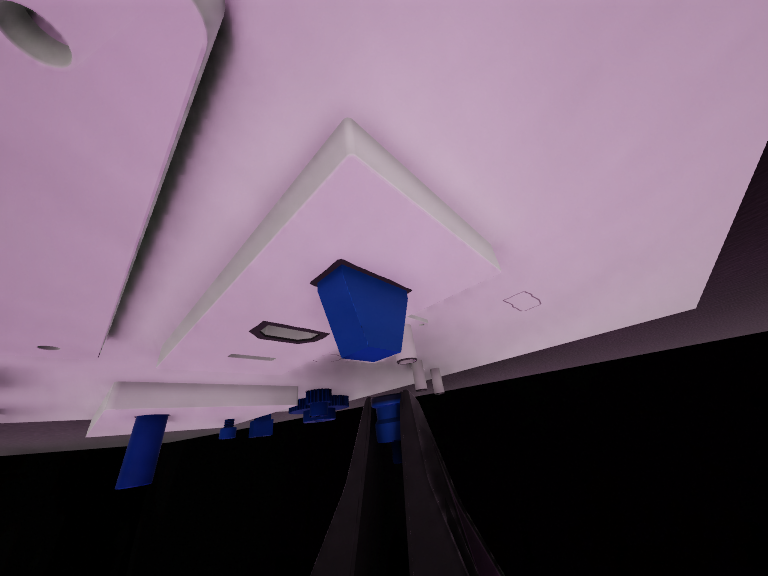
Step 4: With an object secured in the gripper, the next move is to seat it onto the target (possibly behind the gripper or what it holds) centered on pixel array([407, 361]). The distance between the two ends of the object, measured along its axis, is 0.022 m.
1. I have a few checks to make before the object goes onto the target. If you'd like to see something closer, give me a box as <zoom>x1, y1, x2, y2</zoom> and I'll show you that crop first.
<zoom>310, 350, 480, 520</zoom>
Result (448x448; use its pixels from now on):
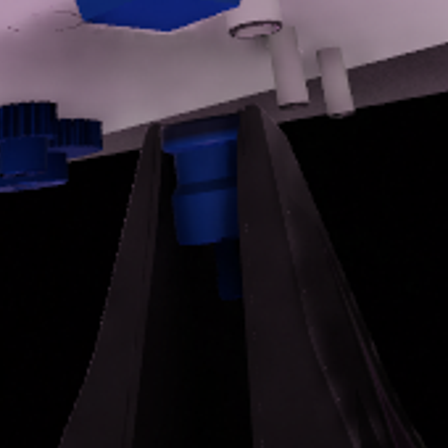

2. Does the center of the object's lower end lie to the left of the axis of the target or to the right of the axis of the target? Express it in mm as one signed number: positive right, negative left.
-9

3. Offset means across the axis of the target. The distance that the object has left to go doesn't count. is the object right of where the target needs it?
no

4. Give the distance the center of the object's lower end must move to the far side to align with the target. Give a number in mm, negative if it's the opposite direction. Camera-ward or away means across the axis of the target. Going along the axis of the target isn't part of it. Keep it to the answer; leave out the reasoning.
1

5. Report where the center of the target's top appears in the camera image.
[256, 31]

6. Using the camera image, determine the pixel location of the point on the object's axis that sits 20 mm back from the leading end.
[230, 282]

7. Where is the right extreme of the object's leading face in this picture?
[253, 111]

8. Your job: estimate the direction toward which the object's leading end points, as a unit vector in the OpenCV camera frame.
[-0.15, -0.89, 0.43]

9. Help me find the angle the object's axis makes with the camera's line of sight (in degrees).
86.9 degrees

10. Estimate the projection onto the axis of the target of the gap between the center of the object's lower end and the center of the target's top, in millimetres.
12 mm

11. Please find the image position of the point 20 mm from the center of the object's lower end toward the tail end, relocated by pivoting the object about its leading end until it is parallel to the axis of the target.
[226, 284]

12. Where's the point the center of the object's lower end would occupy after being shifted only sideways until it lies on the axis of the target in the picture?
[269, 111]

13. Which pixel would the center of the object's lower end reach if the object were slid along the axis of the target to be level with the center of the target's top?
[196, 38]
